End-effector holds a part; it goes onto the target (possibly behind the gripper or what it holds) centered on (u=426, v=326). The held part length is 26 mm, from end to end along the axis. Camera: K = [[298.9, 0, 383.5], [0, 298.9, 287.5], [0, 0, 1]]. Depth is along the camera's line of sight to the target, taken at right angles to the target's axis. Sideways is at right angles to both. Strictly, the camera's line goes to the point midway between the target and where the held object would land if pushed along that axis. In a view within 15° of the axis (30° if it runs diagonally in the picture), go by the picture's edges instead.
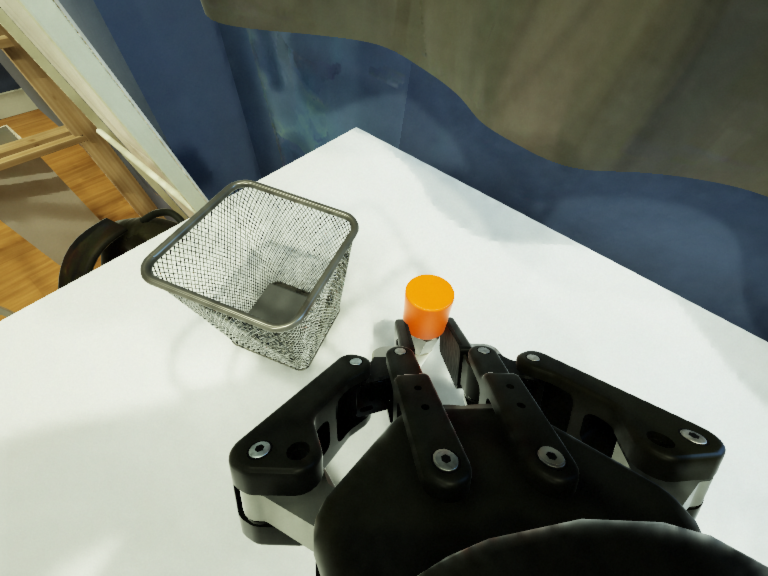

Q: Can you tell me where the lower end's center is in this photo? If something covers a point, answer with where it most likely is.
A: [424, 321]
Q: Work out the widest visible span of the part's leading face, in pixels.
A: 44 px
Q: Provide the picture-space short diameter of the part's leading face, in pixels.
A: 35 px
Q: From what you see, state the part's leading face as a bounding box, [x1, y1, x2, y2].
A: [402, 304, 446, 340]
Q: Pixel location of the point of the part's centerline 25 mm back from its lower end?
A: [429, 293]
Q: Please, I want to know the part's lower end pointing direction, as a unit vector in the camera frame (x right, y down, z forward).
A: [0.00, 0.66, 0.75]
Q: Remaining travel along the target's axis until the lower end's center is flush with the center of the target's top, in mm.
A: 5 mm
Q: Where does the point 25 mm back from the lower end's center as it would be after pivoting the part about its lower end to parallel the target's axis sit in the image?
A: [435, 298]
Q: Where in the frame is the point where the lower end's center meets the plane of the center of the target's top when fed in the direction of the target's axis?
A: [422, 325]
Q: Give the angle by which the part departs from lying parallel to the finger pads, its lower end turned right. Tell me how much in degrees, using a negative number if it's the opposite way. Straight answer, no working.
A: +1
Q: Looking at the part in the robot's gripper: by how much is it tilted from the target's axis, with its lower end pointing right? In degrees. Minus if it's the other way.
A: +8
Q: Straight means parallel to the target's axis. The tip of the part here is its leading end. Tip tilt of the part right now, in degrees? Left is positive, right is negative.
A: -8°
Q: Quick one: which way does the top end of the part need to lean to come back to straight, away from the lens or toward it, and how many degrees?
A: Toward the lens, 5°
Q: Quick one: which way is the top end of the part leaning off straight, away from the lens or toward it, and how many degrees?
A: Away from the lens, 5°
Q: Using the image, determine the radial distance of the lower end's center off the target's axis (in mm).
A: 2 mm
